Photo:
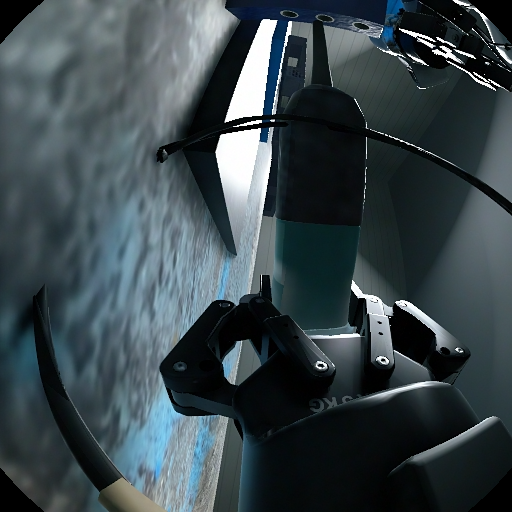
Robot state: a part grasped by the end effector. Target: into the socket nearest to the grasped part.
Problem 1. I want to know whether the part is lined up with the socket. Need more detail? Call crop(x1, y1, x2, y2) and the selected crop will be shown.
crop(270, 0, 370, 100)
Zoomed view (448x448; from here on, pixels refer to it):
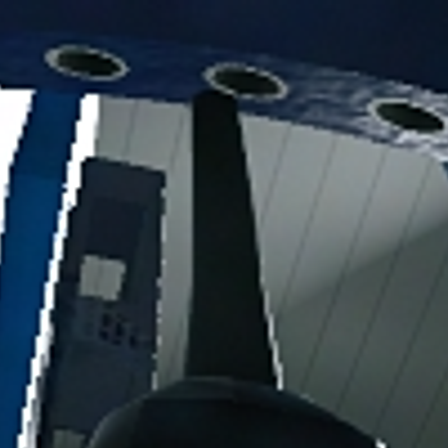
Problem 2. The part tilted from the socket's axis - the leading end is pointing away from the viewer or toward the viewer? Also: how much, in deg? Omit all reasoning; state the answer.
Away, 20°
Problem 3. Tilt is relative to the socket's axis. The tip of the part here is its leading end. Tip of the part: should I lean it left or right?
Right.
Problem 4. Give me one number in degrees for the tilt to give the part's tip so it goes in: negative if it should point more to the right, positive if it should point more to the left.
-10°
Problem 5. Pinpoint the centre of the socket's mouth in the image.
[246, 82]
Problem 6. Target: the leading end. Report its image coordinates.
[214, 103]
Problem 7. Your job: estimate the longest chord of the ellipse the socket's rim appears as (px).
72 px
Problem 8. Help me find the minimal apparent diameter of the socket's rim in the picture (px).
25 px
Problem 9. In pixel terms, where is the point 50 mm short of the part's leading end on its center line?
[230, 338]
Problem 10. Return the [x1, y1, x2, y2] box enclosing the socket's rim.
[211, 68, 280, 97]
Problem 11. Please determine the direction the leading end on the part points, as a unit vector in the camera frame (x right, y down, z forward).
[0.03, -0.96, -0.27]
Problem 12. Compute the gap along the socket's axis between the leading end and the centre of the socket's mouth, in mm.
5.6 mm
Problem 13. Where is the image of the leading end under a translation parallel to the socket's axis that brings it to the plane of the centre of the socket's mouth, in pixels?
[219, 76]
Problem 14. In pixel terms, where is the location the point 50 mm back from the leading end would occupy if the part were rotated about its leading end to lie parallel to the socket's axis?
[163, 363]
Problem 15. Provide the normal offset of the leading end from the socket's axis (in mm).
4.3 mm
